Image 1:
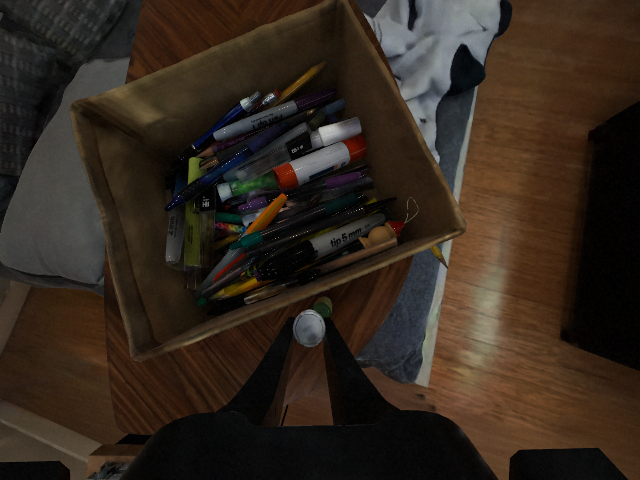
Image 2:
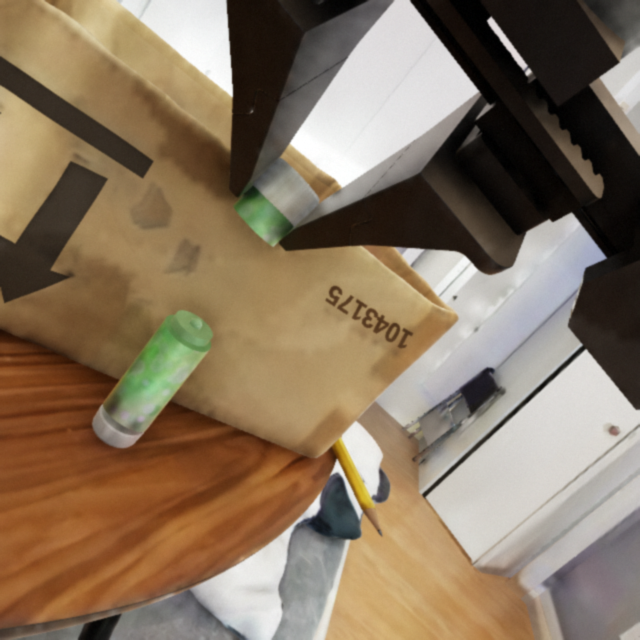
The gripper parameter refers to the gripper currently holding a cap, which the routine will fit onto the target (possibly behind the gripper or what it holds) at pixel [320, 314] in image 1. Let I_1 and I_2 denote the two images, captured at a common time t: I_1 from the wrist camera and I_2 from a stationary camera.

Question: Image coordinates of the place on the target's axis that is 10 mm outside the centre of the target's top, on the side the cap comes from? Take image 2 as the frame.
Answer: x=215, y=299
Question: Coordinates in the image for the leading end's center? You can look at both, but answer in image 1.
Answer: x=309, y=324
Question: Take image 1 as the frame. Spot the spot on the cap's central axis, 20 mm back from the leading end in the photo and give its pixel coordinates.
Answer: x=309, y=329
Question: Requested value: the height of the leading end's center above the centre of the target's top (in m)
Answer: 0.0376 m
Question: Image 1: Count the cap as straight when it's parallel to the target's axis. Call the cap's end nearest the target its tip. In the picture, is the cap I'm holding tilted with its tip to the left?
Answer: Yes
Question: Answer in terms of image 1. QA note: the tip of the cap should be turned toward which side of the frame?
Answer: Right
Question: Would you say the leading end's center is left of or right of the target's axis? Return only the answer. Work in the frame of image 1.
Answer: left
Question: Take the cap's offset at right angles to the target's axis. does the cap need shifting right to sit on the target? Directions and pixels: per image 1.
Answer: yes
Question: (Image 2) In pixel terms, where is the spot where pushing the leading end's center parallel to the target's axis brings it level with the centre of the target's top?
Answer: x=188, y=308
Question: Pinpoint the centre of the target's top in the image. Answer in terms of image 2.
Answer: x=198, y=320
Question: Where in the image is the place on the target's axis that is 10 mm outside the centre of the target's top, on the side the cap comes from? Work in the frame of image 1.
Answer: x=319, y=317
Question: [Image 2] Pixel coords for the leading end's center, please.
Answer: x=253, y=226
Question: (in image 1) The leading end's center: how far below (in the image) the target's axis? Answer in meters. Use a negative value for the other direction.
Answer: -0.0025
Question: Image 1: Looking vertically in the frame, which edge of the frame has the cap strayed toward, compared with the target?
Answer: The top edge
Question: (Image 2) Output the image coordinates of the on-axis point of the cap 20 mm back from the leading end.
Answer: x=297, y=183
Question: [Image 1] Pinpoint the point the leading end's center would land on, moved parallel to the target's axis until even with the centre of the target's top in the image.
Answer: x=314, y=311
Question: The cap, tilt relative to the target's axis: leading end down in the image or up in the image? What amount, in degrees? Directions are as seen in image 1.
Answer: down, 7 deg
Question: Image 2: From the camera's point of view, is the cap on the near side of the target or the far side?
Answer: The far side.
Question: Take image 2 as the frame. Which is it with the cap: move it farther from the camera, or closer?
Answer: Move it closer to the camera, 2.6 mm.
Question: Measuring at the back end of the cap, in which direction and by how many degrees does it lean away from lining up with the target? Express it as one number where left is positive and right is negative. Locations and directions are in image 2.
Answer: -7°
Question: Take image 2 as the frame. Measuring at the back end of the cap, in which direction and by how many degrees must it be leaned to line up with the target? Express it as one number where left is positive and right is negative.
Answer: +7°
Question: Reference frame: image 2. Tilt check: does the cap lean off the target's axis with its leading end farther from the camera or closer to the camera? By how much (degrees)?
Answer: closer, 7 deg
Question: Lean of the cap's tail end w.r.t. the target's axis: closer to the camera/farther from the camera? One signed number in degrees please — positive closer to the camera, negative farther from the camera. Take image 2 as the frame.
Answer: -7
